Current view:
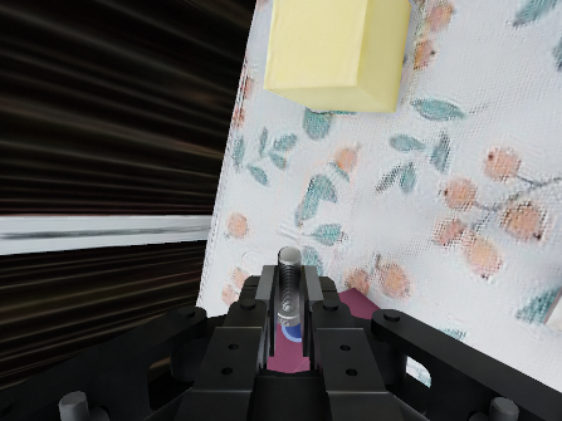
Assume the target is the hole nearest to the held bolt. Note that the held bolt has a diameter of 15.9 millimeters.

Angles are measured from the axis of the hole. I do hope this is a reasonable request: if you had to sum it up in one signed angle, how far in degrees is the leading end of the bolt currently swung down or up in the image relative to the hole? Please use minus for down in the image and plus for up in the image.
-9.7°
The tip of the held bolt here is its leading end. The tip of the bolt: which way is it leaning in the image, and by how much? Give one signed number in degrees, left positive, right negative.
22.7°
